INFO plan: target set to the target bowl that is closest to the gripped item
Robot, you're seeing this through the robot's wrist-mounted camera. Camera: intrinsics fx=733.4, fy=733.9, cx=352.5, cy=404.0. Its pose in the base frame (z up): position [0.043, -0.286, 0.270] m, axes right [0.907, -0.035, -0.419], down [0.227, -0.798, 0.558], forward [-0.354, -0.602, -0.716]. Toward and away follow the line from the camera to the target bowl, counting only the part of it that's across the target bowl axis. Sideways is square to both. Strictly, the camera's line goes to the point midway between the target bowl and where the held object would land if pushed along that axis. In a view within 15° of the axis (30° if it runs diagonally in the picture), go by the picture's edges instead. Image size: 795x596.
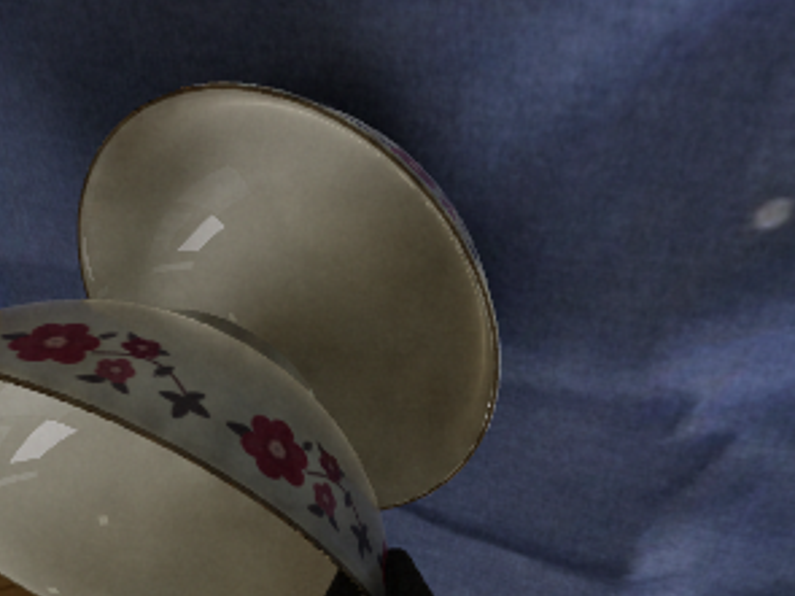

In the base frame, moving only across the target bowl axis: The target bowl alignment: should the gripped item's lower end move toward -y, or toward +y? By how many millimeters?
+y, 4.4 mm
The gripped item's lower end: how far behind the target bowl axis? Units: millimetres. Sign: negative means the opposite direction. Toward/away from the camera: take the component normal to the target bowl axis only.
5.3
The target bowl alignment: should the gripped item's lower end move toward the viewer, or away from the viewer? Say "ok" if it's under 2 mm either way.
toward
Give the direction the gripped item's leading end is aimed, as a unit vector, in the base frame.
[-0.08, 0.24, -0.97]
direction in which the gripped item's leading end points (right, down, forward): [0.33, -0.75, 0.57]
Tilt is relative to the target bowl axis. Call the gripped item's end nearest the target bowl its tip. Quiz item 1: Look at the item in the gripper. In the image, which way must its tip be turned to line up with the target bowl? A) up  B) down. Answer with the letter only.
B
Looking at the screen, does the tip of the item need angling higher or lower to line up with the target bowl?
Lower
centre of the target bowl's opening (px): [268, 333]
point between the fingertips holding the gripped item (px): [373, 586]
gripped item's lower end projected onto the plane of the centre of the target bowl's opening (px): [257, 349]
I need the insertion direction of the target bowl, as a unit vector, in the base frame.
[0.00, 0.00, -1.00]
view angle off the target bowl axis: 44 deg
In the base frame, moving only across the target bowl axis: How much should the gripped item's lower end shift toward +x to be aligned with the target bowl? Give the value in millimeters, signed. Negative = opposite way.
3.0
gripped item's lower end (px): [222, 385]
